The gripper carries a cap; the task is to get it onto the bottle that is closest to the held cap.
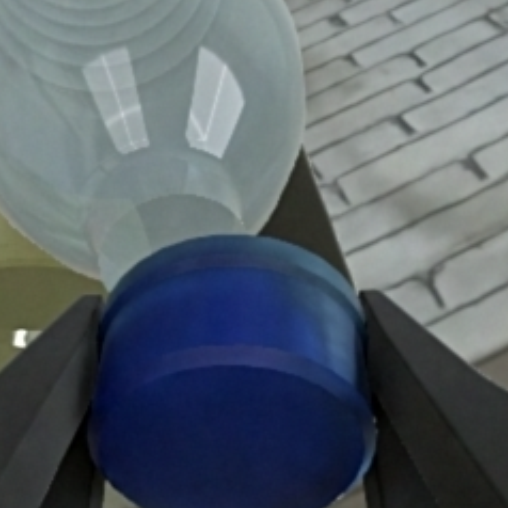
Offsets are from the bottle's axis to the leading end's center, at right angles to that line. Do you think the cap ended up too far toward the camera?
Yes
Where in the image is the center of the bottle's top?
x=175, y=260
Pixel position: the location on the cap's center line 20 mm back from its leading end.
x=231, y=458
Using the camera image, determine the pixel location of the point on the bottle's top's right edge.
x=249, y=238
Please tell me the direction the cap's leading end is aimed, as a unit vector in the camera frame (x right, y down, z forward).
[0.01, -0.45, 0.89]
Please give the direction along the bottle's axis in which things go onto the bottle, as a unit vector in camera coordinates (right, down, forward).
[-0.21, -0.42, 0.88]
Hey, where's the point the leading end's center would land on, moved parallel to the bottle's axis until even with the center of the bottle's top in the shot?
x=189, y=210
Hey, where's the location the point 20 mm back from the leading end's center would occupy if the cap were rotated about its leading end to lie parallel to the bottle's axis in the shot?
x=270, y=453
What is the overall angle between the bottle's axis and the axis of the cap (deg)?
13°
